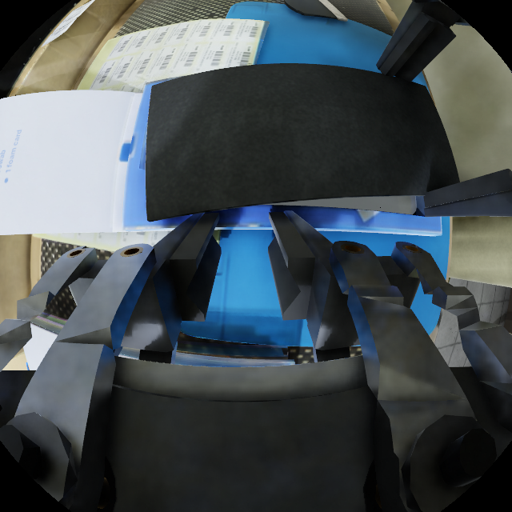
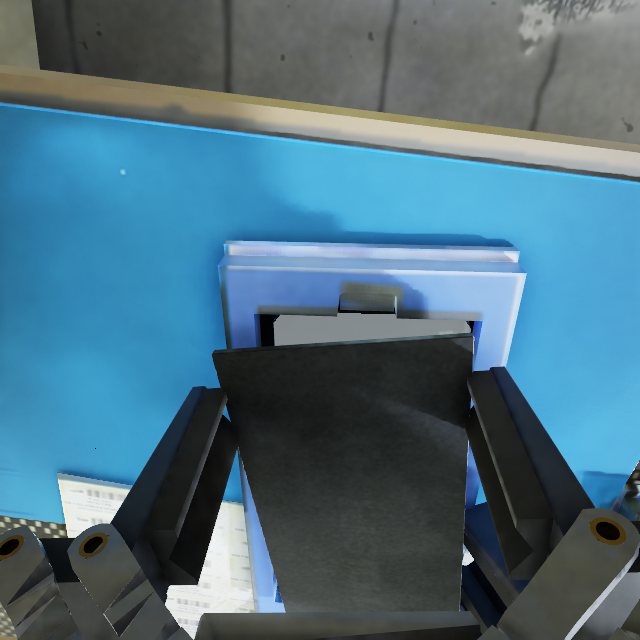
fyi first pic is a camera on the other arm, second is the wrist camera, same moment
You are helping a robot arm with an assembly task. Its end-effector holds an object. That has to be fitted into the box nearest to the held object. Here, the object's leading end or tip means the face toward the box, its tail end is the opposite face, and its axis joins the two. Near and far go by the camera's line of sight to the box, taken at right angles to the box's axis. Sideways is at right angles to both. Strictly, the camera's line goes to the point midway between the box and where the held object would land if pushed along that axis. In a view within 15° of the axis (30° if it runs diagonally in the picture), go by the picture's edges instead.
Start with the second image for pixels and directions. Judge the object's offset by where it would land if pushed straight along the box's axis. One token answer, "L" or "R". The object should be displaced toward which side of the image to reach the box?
L

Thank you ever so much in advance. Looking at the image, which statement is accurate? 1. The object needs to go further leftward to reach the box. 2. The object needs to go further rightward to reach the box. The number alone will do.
1

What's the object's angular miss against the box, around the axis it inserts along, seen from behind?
7 degrees counterclockwise

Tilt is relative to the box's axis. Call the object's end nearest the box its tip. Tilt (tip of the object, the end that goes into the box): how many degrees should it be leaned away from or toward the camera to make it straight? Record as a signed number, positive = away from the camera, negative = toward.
3°

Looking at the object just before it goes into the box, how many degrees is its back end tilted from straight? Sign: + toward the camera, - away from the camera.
-3°

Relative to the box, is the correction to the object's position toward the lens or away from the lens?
Away from the lens

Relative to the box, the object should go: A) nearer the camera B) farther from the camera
B
